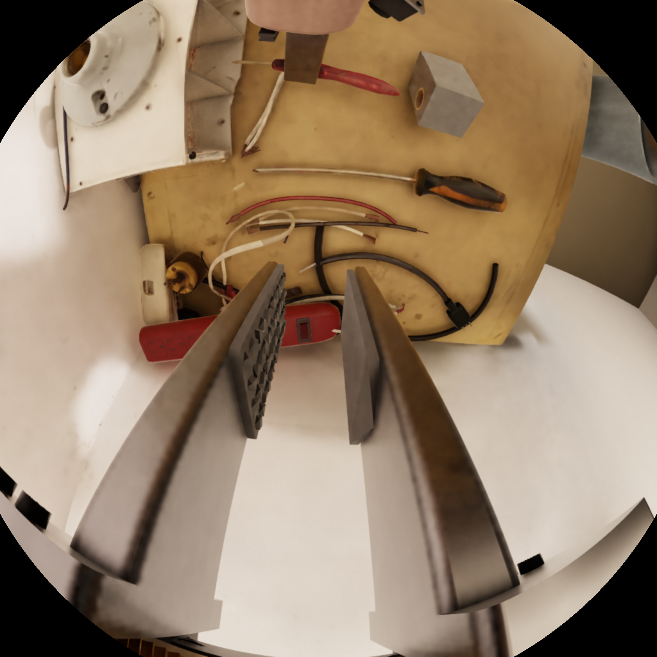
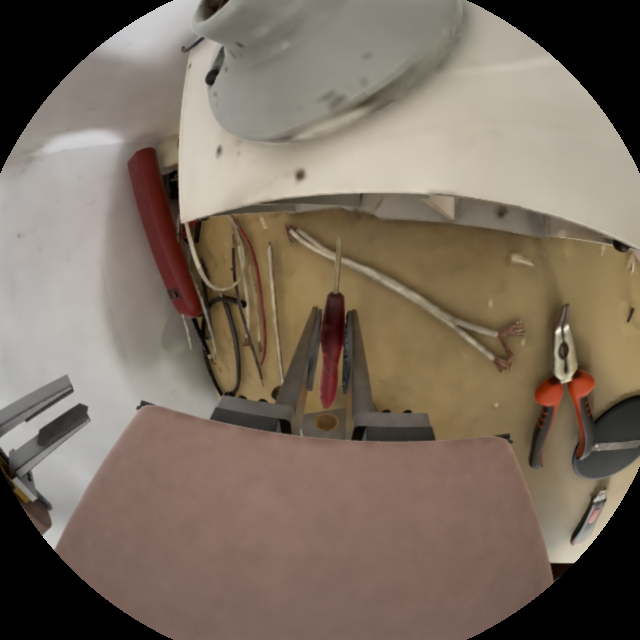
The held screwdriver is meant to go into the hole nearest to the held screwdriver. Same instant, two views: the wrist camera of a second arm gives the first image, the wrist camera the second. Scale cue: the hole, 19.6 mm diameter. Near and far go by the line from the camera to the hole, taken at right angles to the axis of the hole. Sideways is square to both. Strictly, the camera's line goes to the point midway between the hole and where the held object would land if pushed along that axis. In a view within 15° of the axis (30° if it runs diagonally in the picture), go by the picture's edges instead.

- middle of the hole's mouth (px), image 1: (419, 98)
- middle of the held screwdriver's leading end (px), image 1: (399, 93)
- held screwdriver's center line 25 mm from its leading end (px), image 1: (372, 84)
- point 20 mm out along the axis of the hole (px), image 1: (397, 93)
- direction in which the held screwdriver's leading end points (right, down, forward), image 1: [0.97, 0.11, 0.22]
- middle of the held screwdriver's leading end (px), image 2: (326, 407)
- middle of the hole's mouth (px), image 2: (326, 422)
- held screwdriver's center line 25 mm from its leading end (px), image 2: (327, 389)
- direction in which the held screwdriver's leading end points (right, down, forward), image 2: [-0.03, 0.85, 0.53]
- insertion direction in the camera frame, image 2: [0.03, 0.92, 0.38]
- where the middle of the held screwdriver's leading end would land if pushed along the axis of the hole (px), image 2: (326, 421)
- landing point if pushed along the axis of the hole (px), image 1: (419, 98)

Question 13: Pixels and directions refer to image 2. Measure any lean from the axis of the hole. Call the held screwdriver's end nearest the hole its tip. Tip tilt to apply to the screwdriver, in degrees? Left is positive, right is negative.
-4°

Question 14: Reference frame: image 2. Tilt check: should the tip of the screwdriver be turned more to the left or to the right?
right

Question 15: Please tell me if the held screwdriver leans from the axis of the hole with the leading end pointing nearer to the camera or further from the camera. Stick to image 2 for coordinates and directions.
further

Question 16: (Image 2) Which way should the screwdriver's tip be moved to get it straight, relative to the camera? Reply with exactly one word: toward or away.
toward
